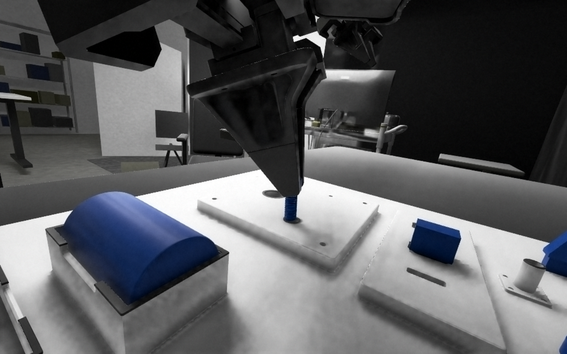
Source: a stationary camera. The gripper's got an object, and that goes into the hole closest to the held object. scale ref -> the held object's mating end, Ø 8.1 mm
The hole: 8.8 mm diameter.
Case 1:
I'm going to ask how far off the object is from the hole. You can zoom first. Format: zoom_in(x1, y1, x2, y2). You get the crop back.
zoom_in(250, 170, 350, 270)
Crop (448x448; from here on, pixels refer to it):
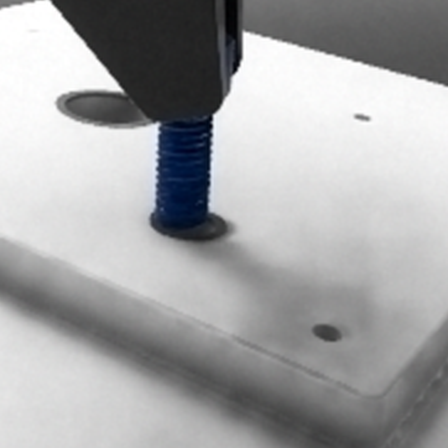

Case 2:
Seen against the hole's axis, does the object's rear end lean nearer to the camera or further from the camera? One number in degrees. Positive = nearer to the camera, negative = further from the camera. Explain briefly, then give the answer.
If it were straight, the object would be seen about 65° from end-on
It's seen about 64° from end-on
Its rear end leans 65 - 64 = 1° nearer to the camera, so its bottom points further from the camera
Answer: 1
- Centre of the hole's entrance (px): (187, 222)
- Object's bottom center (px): (181, 218)
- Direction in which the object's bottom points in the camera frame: [-0.03, 0.96, 0.27]
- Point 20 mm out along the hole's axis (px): (204, 98)
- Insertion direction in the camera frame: [-0.11, 0.96, 0.26]
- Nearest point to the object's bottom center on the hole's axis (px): (188, 217)
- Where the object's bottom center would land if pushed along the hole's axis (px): (180, 223)
